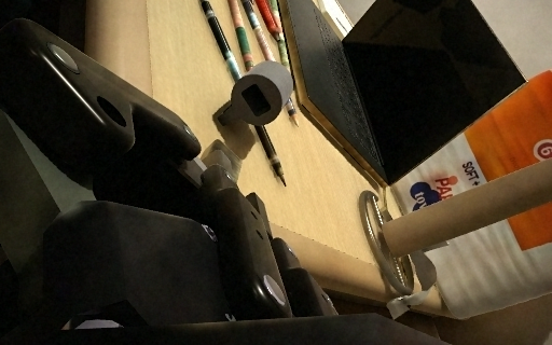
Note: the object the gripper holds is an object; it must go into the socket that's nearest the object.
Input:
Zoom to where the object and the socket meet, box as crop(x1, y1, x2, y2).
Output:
crop(170, 50, 310, 190)
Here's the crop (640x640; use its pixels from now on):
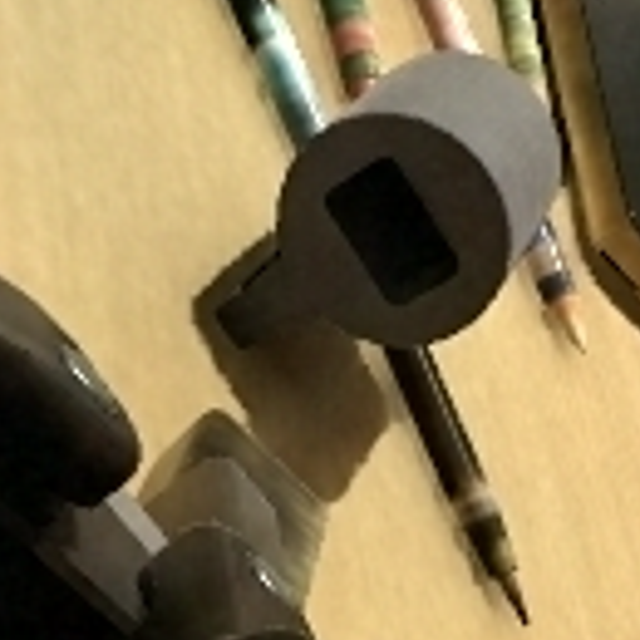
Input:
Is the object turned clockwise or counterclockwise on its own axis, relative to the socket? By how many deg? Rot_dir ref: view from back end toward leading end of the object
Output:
11 degrees counterclockwise
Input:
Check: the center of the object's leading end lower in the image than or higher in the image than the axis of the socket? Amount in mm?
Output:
5.4 mm lower
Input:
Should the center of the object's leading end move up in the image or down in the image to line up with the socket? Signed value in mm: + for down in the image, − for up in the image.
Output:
-5.4
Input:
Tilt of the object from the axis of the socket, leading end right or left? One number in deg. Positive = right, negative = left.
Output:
-10
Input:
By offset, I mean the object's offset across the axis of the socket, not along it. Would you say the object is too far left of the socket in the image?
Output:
No
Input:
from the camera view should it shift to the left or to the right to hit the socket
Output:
to the left
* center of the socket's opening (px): (391, 233)
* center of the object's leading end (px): (243, 487)
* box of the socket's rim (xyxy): [318, 152, 465, 311]
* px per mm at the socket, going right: 6.6
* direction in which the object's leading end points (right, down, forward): [0.03, -0.39, 0.92]
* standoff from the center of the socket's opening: 79.9 mm
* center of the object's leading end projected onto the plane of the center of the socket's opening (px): (413, 270)
